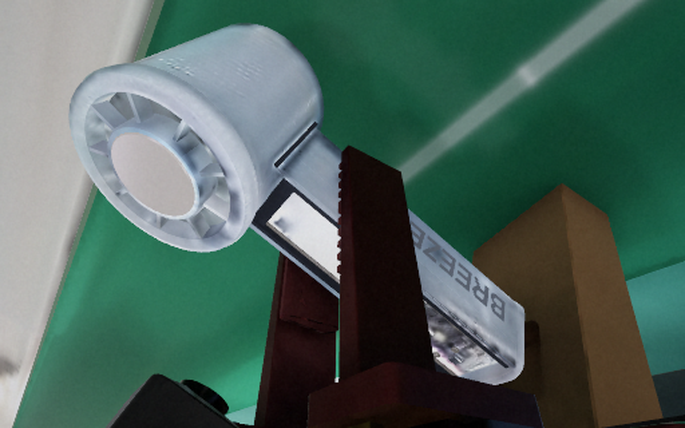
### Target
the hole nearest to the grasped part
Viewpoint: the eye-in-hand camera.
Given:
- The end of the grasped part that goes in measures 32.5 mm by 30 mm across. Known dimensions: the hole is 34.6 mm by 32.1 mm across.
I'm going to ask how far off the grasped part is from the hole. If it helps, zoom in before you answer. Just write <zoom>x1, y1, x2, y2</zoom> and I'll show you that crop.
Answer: <zoom>160, 8, 580, 428</zoom>
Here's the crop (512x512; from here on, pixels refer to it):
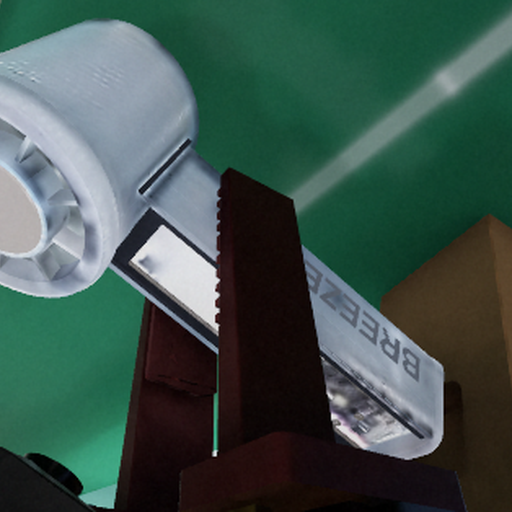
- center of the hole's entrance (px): (422, 440)
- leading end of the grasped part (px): (402, 416)
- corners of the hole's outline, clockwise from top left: (390, 412), (461, 374), (466, 480), (382, 508)
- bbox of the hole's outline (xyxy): [382, 374, 466, 508]
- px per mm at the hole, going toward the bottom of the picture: 3.3
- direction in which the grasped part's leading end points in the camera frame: [0.76, 0.64, 0.15]
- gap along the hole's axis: 9 mm
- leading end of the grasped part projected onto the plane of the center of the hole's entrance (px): (426, 431)
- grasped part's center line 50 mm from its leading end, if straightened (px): (267, 329)
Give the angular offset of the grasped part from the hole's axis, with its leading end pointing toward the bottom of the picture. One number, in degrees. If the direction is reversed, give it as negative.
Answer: +6.6
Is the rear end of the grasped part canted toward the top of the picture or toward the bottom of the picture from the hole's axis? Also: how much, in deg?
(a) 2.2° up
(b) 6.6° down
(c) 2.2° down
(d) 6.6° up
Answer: d
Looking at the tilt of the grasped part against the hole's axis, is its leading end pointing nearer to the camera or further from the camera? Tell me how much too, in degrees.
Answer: further, 4.6°
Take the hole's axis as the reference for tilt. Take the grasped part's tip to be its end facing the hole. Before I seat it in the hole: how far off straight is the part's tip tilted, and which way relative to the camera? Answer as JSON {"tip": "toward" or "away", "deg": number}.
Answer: {"tip": "away", "deg": 4.6}
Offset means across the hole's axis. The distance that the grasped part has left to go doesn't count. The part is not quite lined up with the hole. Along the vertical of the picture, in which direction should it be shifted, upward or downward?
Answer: Downward
